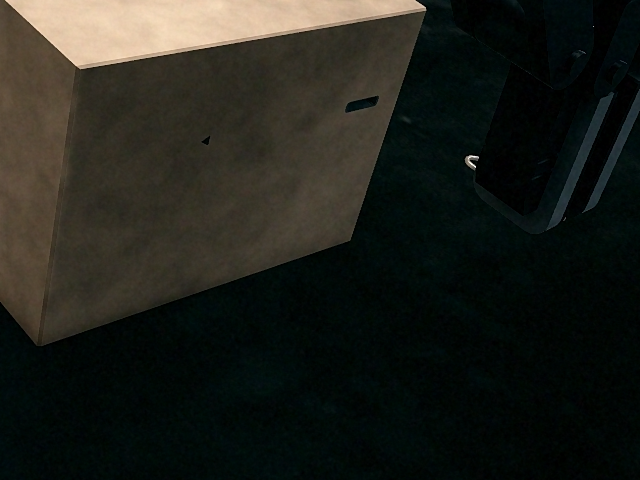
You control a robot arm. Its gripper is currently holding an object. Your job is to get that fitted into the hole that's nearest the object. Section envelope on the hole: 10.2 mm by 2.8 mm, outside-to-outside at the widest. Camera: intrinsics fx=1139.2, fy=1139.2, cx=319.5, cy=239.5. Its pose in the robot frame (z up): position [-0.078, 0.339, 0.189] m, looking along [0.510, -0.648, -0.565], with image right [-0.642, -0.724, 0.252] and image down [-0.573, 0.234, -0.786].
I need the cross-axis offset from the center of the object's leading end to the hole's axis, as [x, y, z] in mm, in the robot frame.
[0.0, 4.9, -3.6]

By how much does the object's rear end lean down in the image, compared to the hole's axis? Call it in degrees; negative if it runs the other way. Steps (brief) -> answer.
Leading end at (468, 156)
10 mm back along its center line: (499, 177)
If it were straight, that would be at (498, 179)
The difference has a component of 1.7 px up in the image
At about 4.29 px/mm, that's 1.7 / 4.29 = 0.4 mm
Its rear end leans asin(0.4 / 10) = 2° that way, so its leading end points down in the image
=> -2

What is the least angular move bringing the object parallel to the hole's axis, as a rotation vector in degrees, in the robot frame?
[0, -3, 0]

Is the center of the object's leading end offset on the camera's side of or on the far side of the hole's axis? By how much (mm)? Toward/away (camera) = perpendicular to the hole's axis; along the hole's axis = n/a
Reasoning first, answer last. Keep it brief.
Leading end at (468, 156), hole at (362, 104)
Gap along the axis ≈ 32.1 mm
Pushed straight in, it lands at (379, 89)
Its miss has a component of 4.7 px away from the camera
Scale that way ≈ 2.16 px/mm
Offset = 4.7 / 2.16 = 2.2 mm
=> 2.2 mm to the far side

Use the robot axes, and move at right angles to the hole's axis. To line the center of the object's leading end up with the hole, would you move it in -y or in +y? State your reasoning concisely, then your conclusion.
Move down in the image ≈ 5.7 mm, along [0.00, 0.54, -0.84]
Move away from the camera ≈ -2.2 mm, along [0.00, -0.84, -0.54]
y: 5.7 × 0.54 + -2.2 × -0.84 = 4.9 mm
=> +y

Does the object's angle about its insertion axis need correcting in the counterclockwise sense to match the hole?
Yes.

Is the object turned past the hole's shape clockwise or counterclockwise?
clockwise
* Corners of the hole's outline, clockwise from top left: (349, 102), (377, 96), (374, 105), (346, 112)
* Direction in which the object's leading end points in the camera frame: [-0.65, -0.54, 0.53]
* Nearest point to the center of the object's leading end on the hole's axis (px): (450, 172)
